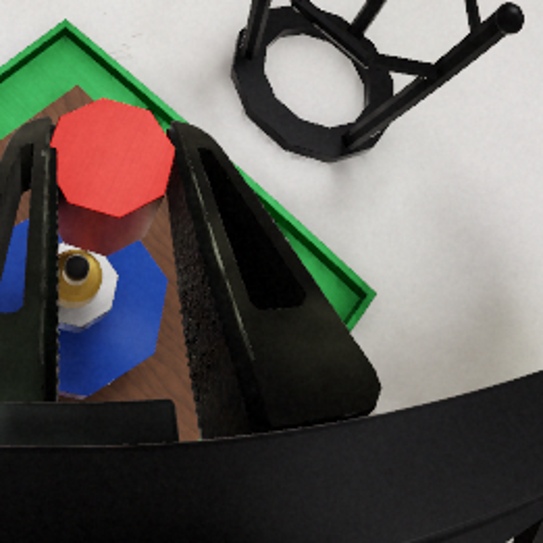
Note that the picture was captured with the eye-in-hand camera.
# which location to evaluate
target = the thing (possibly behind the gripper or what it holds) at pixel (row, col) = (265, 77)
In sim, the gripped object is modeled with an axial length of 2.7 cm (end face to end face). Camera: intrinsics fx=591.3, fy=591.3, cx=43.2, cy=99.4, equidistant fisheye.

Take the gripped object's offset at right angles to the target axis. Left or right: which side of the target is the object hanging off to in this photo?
right
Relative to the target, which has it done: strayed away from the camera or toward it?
away
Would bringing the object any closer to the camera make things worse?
No
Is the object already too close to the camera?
No
